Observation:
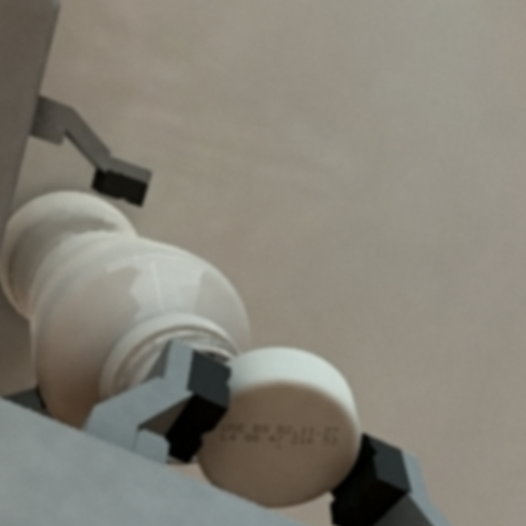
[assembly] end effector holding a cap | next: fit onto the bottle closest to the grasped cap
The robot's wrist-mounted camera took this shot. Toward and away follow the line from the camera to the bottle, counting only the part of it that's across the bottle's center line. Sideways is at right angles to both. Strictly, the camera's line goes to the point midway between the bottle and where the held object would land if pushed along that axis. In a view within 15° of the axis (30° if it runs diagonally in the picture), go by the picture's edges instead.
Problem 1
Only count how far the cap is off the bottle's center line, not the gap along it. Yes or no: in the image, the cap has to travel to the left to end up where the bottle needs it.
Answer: Yes
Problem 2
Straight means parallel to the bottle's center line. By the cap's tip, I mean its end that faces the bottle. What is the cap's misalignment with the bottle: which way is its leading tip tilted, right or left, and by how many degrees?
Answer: Right, 23 degrees
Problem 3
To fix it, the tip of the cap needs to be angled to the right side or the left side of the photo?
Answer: It needs to be angled to the left side.
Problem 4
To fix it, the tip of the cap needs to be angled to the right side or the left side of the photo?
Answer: It needs to be angled to the left side.
